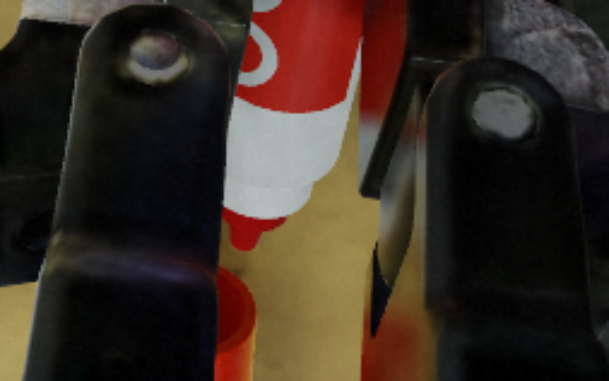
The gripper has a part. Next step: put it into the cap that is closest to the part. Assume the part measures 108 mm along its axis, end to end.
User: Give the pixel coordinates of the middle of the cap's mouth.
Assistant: (190, 305)

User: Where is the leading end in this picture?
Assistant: (243, 240)

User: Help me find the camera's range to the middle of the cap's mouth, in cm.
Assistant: 21.7 cm

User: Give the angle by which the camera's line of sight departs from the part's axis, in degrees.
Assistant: 45.0

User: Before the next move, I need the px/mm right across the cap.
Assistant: 8.1

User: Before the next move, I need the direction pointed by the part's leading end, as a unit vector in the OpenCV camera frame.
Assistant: [-0.13, 0.85, 0.51]

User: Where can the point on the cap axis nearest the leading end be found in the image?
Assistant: (202, 196)

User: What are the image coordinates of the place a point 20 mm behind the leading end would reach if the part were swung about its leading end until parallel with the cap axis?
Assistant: (259, 104)

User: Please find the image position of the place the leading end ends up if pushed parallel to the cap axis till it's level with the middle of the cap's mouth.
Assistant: (230, 351)

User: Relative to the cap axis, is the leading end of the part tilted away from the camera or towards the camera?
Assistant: Away

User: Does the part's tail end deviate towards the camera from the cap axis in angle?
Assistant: Yes

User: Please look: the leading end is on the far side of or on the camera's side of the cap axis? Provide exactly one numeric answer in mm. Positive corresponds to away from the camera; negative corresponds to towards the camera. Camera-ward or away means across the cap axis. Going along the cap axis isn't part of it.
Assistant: -6

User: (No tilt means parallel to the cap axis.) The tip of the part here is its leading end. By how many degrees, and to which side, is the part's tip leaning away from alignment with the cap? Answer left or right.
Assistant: 3.7 degrees, left
